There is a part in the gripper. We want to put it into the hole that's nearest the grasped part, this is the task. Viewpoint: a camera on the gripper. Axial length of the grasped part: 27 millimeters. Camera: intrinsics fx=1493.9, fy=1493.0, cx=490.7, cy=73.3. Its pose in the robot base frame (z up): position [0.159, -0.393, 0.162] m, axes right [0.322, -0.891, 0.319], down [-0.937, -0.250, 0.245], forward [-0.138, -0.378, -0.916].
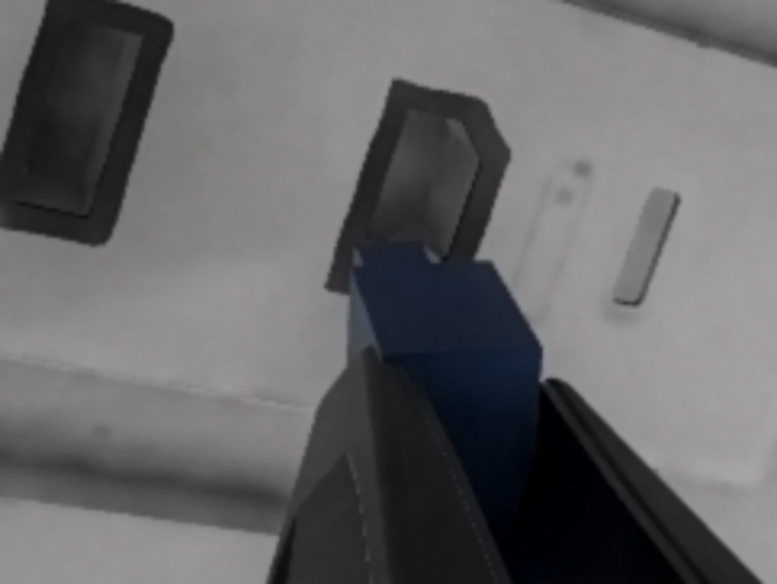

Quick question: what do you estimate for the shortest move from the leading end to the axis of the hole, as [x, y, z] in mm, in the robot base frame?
[6.3, -8.0, 0.0]
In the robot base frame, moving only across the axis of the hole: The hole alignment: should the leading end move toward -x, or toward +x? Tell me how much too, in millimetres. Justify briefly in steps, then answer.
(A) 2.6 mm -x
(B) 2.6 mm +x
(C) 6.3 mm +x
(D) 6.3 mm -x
Move to the right ≈ 9.6 mm, along [0.34, -0.94, 0.00]
Move toward the bottom of the picture ≈ -3.2 mm, along [-0.94, -0.34, 0.00]
x: 9.6 × 0.34 + -3.2 × -0.94 = 6.3 mm
=> C
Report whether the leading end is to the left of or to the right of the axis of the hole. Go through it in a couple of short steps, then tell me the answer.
Leading end at (394, 327), hole at (424, 200)
Gap along the axis ≈ 23.3 mm
Pushed straight in, it lands at (336, 239)
Its miss has a component of 88.9 px to the left
Scale that way ≈ 9.22 px/mm
Offset = 88.9 / 9.22 = 9.6 mm
=> Left
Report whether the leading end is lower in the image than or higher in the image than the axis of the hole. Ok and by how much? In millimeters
3.2 mm lower
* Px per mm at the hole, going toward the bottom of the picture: 8.8
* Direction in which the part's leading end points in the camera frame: [-0.23, -0.26, 0.94]
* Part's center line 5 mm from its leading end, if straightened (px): (408, 350)
